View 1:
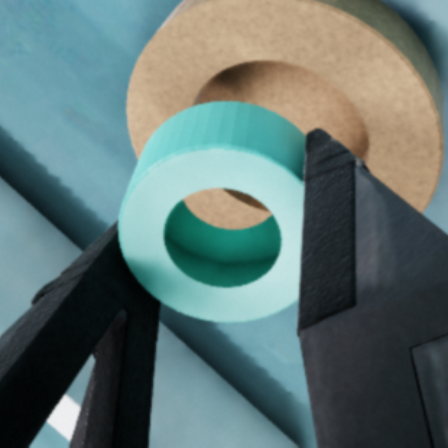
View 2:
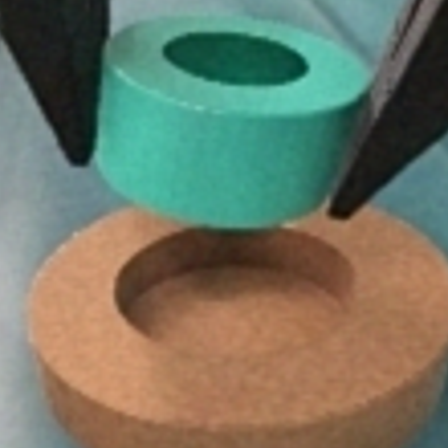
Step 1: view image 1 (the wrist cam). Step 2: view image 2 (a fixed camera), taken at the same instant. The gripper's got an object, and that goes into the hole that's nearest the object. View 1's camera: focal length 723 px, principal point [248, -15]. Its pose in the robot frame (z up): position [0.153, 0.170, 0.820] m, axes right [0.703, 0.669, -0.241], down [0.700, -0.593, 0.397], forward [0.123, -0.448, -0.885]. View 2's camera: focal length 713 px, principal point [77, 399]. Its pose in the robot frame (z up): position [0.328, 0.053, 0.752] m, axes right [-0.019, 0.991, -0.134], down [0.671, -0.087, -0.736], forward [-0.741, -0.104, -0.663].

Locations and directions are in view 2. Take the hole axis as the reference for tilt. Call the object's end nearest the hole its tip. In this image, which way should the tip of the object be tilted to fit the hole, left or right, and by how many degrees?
Right, 11 degrees

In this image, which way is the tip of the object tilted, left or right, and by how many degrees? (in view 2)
Left, 11 degrees

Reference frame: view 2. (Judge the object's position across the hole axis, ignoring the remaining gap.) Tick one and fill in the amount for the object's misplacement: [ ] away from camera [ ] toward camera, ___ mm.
Away from camera, 5.5 mm
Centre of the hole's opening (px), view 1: [276, 141]
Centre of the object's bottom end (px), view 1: [230, 184]
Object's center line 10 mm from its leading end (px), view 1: [226, 211]
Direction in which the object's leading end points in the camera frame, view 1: [0.07, -0.32, 0.95]
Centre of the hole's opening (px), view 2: [231, 281]
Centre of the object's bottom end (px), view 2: [213, 165]
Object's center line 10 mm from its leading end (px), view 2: [224, 111]
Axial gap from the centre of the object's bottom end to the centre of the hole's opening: 21.4 mm
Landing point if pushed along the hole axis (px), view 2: [214, 266]
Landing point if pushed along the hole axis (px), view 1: [253, 130]
